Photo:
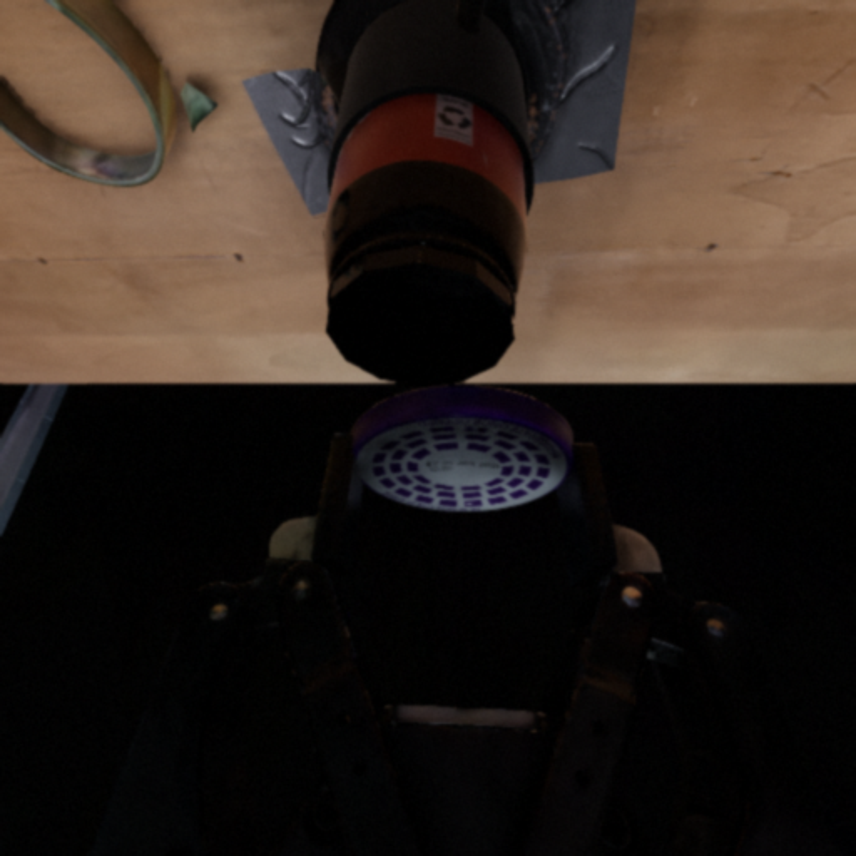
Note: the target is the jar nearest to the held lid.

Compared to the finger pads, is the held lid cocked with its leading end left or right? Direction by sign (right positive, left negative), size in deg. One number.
0
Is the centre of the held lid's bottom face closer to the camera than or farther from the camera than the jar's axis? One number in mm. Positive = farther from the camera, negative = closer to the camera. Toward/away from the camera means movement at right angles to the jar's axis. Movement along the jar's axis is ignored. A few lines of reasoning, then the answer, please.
Leading end at [459, 448], jar at [419, 336]
Gap along the axis ≈ 33.8 mm
Pushed straight on, it lands at [460, 359]
Its miss has a component of 21.7 px farther from the camera
Scale that way ≈ 1.85 px/mm
Offset = 21.7 / 1.85 = 11.7 mm
So: 11.7
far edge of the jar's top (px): [421, 386]
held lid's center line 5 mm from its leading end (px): [459, 462]
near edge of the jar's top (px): [417, 262]
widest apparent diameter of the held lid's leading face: 222 px
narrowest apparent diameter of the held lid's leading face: 107 px
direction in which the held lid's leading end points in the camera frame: [0.04, -0.86, 0.51]
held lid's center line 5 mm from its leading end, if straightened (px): [459, 463]
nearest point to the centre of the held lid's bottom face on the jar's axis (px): [414, 429]
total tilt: 3°
